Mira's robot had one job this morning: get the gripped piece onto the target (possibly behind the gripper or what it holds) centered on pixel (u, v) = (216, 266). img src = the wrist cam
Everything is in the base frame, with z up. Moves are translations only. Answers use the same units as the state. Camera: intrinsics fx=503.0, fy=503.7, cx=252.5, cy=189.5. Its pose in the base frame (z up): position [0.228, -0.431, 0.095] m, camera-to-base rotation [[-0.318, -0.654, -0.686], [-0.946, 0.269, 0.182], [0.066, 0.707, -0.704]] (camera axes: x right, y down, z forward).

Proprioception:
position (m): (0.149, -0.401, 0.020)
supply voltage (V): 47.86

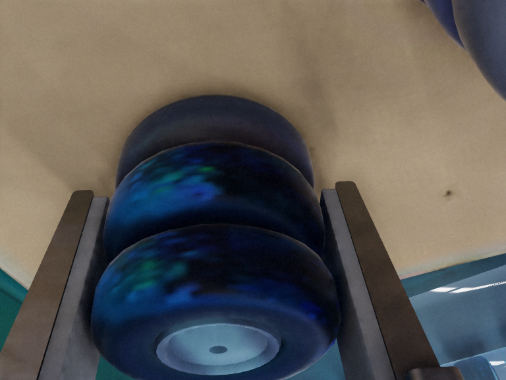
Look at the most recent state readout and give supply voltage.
47.86 V
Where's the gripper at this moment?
(0.149, -0.401, 0.020)
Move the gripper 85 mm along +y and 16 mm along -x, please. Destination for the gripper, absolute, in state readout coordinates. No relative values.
(0.133, -0.316, 0.020)
